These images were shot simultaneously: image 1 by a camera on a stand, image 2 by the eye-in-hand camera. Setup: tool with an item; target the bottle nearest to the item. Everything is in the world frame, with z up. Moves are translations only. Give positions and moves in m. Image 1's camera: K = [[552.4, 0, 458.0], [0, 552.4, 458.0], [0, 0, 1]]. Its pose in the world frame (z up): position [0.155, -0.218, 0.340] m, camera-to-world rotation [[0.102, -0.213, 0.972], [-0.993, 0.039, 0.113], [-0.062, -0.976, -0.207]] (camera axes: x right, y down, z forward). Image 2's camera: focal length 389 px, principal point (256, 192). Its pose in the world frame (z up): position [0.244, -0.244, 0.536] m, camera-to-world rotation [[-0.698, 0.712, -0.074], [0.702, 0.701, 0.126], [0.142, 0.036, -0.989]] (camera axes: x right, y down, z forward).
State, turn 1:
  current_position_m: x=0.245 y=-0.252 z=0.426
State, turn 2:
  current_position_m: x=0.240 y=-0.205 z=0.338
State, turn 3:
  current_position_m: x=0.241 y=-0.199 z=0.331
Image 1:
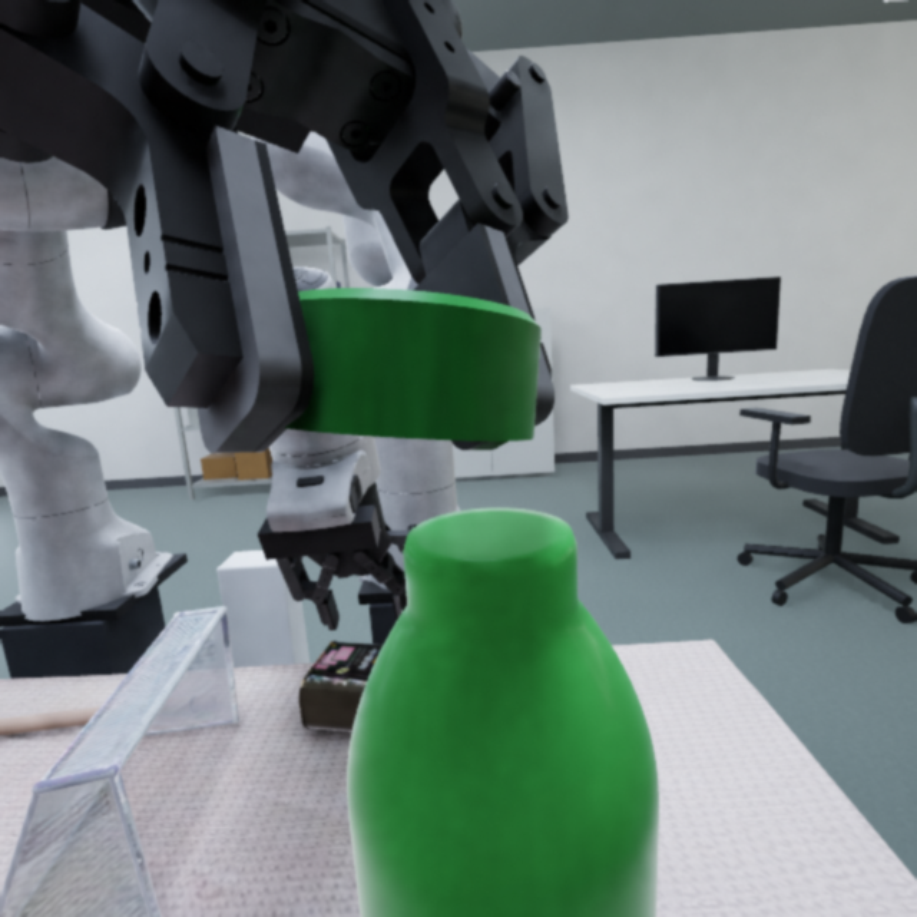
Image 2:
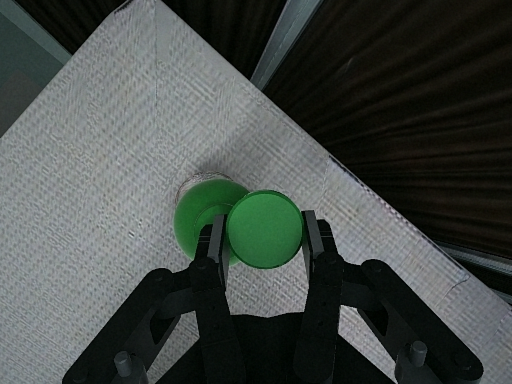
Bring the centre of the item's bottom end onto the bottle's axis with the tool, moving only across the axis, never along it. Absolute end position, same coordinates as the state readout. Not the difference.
x=0.261 y=-0.210 z=0.331
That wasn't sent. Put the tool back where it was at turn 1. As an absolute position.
x=0.245 y=-0.252 z=0.426
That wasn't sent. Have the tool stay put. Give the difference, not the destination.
x=0.000 y=0.000 z=0.000
